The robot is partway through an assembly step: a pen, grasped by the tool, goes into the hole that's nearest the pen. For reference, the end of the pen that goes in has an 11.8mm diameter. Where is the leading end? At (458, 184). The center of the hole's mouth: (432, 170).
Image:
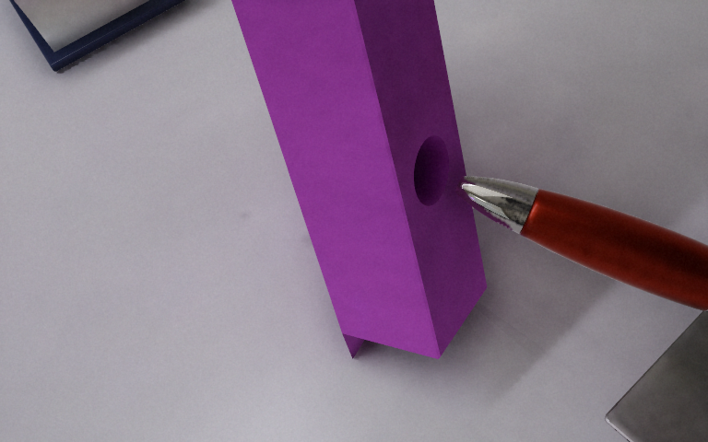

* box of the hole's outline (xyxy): [413, 135, 448, 205]
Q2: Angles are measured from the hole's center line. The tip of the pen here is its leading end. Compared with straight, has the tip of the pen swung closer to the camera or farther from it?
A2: closer
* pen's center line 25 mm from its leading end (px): (576, 230)
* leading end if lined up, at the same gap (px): (444, 172)
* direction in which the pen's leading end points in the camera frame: [-0.92, -0.37, 0.15]
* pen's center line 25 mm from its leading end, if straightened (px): (578, 198)
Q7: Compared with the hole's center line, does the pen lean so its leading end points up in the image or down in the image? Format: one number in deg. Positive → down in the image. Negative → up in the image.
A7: -14.7
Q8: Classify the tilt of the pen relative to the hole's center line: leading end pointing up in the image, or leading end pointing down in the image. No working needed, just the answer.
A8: up
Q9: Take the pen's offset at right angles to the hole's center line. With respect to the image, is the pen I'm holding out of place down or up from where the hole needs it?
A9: down
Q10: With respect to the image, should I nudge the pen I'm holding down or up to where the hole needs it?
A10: up
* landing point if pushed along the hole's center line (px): (445, 182)
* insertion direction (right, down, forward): [-0.82, -0.13, 0.56]
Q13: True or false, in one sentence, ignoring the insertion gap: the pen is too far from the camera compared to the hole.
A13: True, it is too far from the camera.
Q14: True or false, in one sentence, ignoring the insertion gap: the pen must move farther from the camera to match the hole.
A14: False, it must not move farther from the camera.
